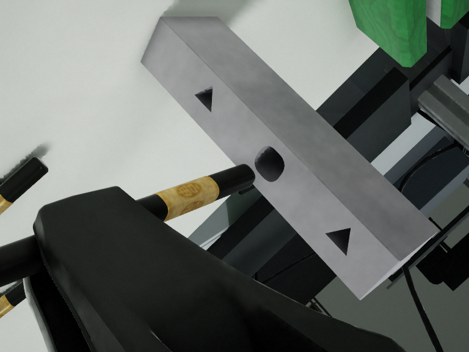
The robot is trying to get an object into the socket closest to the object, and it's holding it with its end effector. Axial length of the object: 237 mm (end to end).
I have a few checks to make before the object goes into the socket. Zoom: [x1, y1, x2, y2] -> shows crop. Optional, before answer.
[180, 110, 320, 250]
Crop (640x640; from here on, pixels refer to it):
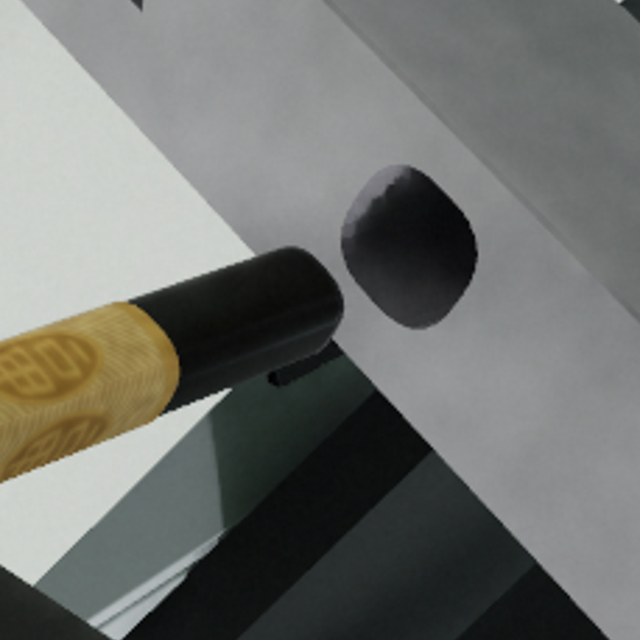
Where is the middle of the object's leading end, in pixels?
[305, 298]
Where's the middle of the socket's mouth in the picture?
[407, 247]
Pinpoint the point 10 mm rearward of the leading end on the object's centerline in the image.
[208, 334]
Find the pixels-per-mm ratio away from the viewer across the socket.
11.8
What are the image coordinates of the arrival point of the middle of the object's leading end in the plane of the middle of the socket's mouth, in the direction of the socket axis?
[383, 271]
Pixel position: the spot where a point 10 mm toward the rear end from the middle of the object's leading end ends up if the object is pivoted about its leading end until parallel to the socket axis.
[206, 332]
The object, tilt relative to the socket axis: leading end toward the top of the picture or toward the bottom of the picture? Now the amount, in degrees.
1° up
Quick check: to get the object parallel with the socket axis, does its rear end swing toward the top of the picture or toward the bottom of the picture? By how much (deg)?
1° up
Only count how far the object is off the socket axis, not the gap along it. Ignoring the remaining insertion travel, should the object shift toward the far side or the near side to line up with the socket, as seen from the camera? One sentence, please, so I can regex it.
It should shift toward the near side.
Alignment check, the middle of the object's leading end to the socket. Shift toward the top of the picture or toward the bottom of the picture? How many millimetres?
1.0 mm up
